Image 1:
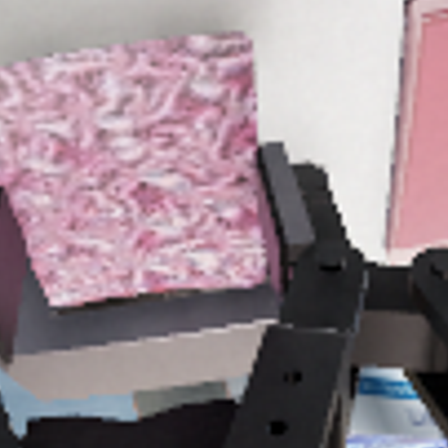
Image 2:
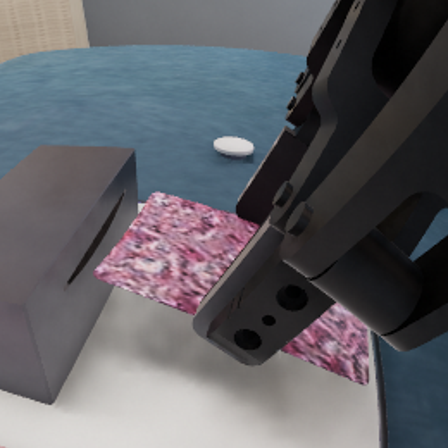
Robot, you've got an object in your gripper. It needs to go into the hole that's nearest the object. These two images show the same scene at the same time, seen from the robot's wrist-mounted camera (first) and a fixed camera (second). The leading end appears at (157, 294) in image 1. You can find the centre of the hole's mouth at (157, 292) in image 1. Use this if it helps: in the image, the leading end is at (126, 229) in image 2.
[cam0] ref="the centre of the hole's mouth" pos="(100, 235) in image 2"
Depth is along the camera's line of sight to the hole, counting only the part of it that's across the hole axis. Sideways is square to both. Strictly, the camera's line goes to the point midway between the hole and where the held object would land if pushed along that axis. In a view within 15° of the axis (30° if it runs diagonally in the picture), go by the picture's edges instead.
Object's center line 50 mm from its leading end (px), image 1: (128, 173)
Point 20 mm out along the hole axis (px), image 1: (141, 262)
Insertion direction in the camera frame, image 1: [0.20, 0.59, 0.78]
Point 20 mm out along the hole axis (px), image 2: (157, 243)
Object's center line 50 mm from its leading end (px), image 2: (272, 279)
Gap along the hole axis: 9.9 mm
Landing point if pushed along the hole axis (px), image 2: (97, 226)
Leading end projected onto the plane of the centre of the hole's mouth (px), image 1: (165, 307)

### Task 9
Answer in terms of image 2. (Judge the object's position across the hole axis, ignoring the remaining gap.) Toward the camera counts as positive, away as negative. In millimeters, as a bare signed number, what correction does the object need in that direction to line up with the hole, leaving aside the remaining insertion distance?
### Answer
-4.0

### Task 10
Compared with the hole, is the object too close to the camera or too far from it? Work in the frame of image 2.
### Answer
Too close

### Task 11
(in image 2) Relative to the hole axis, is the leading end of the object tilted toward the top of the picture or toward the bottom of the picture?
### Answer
Up

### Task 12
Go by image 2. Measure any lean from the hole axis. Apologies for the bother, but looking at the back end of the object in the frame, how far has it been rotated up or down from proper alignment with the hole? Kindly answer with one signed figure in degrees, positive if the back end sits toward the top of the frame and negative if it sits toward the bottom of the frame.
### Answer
-9.6°

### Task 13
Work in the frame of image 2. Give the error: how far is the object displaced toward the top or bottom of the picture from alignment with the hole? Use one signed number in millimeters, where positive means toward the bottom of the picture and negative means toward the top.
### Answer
-3.0 mm

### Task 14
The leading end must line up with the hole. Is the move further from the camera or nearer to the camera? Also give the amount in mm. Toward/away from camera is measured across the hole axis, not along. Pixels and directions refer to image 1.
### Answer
Further, 5.0 mm

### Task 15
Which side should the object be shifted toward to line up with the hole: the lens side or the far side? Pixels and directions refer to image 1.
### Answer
the far side
